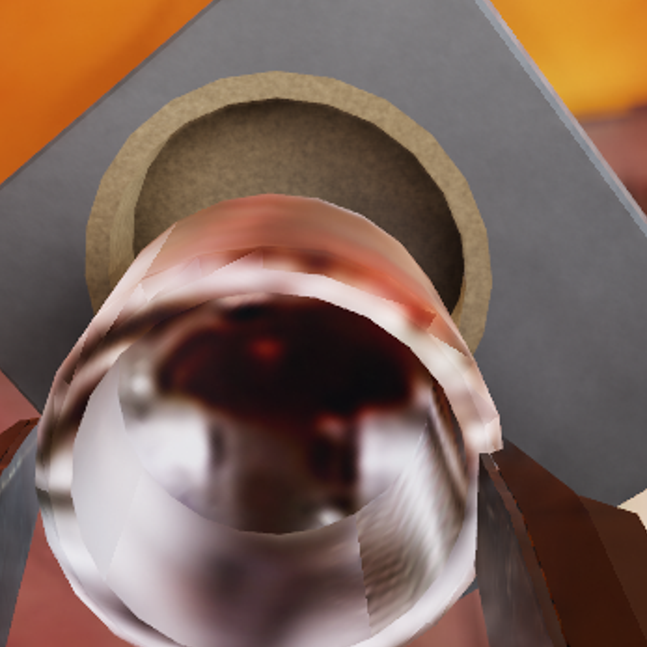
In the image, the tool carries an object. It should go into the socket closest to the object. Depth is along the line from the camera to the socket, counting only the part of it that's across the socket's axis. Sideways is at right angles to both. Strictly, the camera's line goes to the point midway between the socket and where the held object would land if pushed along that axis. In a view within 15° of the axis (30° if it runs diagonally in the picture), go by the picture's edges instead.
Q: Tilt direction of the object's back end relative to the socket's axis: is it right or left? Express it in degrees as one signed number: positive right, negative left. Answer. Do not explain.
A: 5

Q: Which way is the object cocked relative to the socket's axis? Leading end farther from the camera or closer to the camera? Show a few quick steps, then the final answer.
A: Leading end at (275, 371)
30 mm back along its center line: (274, 438)
If it were straight, that would be at (239, 463)
The difference has a component of 34.6 px closer to the camera
At about 7.1 px/mm, that's 34.6 / 7.1 = 4.9 mm
Its back end leans asin(4.9 / 30) = 9° that way, so its leading end points farther from the camera
Answer: Farther

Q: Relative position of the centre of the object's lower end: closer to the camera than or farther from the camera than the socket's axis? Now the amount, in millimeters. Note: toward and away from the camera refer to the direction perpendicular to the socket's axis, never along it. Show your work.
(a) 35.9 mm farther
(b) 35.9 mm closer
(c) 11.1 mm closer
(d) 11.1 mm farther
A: Leading end at (275, 371), socket at (283, 279)
Gap along the axis ≈ 7.5 mm
Pushed straight in, it lands at (282, 352)
Its miss has a component of 67.7 px farther from the camera
Scale that way ≈ 6.08 px/mm
Offset = 67.7 / 6.08 = 11.1 mm
Answer: d
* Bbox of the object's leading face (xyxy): [96, 193, 453, 536]
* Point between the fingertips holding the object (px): (252, 436)
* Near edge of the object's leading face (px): (343, 206)
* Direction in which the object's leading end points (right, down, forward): [-0.02, -0.26, 0.97]
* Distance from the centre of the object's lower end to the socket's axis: 11.9 mm
